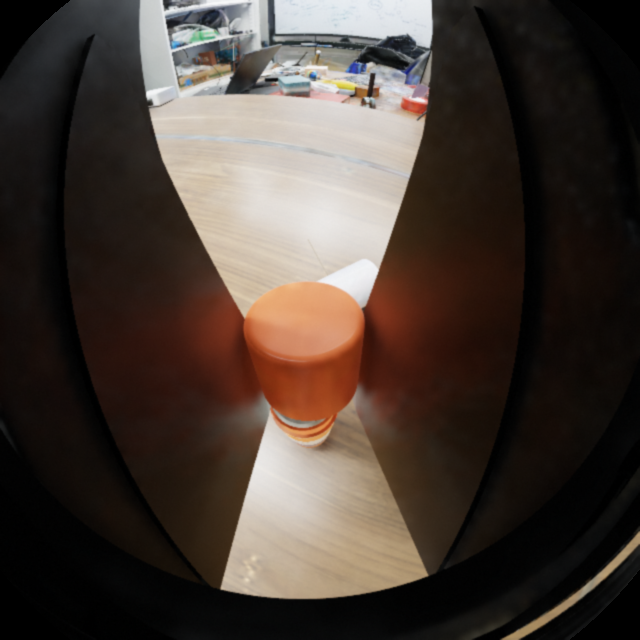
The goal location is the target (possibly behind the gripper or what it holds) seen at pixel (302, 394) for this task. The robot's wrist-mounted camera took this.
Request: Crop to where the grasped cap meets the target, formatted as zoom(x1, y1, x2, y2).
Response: zoom(190, 250, 400, 460)
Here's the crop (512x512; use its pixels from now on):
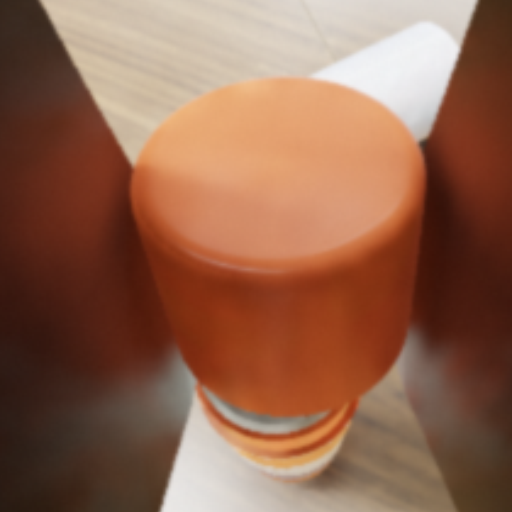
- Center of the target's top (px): (273, 351)
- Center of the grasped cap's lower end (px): (291, 311)
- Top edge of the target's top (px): (275, 275)
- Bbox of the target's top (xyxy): [194, 276, 355, 431]
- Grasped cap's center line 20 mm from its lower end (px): (278, 190)
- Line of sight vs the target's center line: 14 degrees
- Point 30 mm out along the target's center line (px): (260, 279)
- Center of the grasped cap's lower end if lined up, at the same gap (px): (266, 315)
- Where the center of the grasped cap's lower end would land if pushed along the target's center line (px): (293, 348)
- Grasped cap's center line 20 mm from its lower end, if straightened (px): (286, 244)

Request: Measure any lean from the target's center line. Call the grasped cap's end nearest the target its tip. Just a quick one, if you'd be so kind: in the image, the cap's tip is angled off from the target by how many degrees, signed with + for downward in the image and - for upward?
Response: +17°

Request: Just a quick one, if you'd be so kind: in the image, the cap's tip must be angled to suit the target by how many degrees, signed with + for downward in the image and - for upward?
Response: -17°
